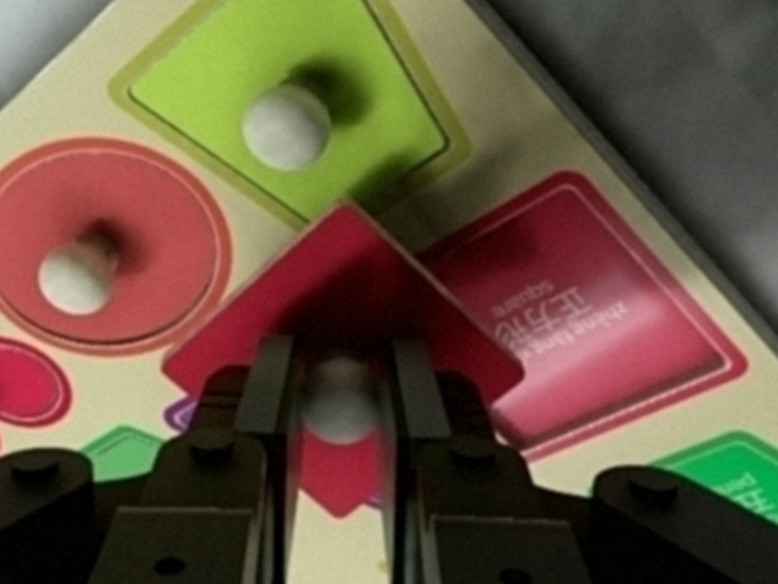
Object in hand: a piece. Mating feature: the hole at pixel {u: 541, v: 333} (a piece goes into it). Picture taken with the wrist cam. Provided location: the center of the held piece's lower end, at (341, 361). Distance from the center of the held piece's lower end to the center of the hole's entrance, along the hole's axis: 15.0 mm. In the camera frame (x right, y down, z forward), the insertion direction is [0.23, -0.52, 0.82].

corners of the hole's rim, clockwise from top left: (362, 302), (568, 183), (732, 365), (518, 455)

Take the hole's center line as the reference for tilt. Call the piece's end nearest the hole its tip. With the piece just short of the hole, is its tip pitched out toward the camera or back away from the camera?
Back away from the camera

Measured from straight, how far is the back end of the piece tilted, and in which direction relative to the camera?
13°, toward the camera
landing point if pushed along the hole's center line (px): (360, 300)
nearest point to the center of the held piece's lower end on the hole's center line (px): (536, 398)
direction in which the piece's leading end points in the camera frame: [0.03, -0.35, 0.94]

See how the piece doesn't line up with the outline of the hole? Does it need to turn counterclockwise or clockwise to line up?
clockwise

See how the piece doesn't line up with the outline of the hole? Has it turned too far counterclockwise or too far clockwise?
counterclockwise
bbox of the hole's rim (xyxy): [362, 183, 732, 455]
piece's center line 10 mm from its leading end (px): (341, 397)
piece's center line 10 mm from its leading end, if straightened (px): (327, 406)

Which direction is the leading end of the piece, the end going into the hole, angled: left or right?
left

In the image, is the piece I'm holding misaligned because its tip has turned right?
No
